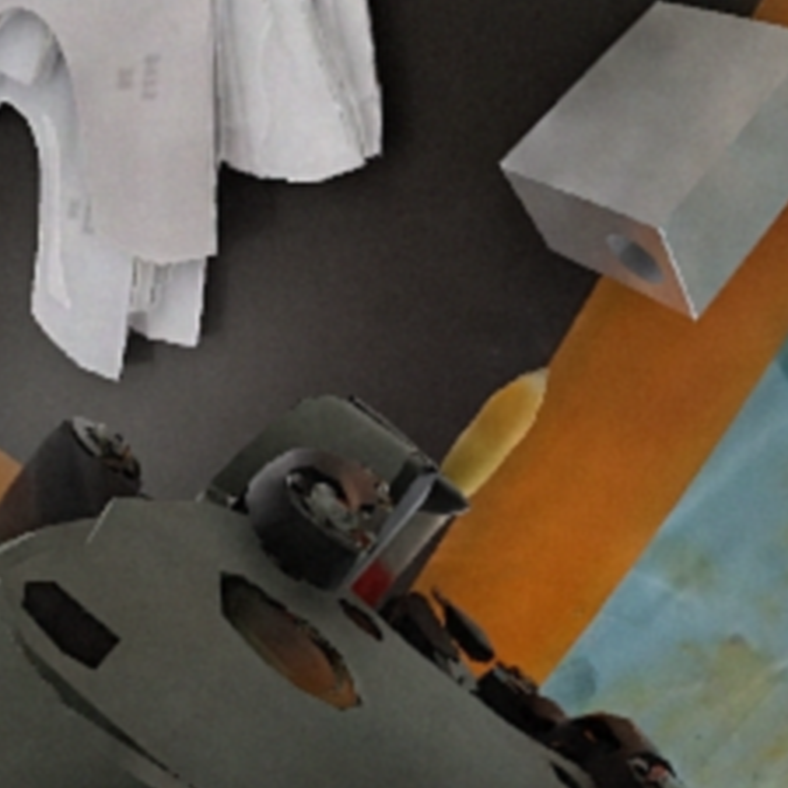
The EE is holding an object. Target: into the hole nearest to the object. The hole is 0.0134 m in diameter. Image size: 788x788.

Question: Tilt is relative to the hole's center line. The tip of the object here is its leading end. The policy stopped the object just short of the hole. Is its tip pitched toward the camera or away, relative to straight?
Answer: Its tip is pitched away from the camera.
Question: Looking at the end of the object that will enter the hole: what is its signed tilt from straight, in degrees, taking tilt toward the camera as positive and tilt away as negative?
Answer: -4°
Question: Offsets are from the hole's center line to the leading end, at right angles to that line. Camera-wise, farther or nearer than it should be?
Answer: Farther
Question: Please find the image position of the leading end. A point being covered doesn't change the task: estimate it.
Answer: (547, 368)
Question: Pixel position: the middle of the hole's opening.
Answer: (635, 259)
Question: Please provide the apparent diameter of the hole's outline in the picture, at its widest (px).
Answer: 70 px
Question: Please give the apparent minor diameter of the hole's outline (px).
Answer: 25 px
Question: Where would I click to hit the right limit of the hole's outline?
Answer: (662, 282)
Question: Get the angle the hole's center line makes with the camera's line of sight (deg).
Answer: 68 degrees
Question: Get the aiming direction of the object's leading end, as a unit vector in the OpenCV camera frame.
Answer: [0.63, -0.77, 0.10]
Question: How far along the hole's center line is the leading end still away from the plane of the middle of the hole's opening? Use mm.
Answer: 26.4 mm
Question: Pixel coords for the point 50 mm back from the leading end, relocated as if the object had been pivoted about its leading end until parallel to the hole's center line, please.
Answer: (379, 565)
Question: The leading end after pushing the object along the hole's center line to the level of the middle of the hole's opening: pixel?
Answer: (628, 270)
